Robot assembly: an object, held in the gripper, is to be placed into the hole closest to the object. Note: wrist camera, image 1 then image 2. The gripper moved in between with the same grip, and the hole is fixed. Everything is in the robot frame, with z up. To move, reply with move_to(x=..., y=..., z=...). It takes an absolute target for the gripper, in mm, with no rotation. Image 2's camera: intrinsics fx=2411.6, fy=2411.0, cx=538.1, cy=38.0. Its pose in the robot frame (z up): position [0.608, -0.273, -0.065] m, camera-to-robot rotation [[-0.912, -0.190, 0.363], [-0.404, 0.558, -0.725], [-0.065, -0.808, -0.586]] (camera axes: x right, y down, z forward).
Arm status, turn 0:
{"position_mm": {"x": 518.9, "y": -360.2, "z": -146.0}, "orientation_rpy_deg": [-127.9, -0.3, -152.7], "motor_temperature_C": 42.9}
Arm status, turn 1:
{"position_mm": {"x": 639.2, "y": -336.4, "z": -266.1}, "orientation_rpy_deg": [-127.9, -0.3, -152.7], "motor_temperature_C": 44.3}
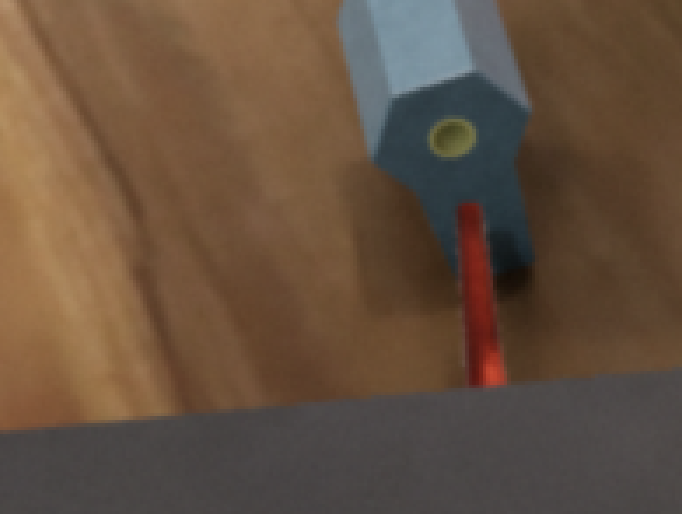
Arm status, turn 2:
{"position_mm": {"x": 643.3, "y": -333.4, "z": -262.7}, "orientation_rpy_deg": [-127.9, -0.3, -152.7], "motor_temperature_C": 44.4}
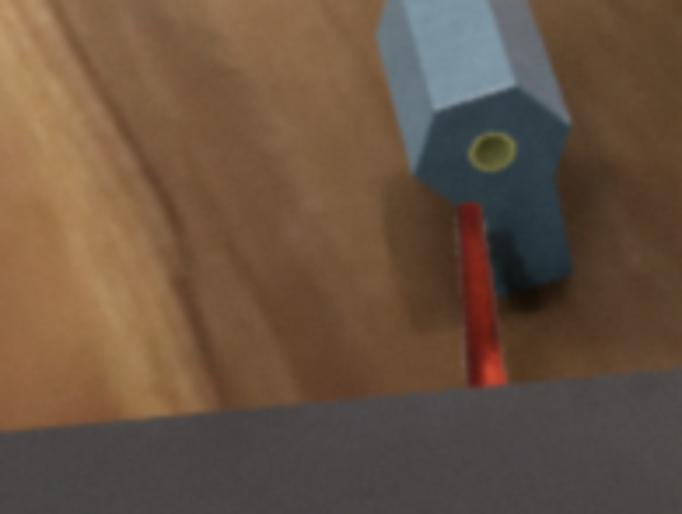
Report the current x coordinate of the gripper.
643.3

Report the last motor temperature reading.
44.4 C

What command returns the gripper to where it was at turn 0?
move_to(x=518.9, y=-360.2, z=-146.0)
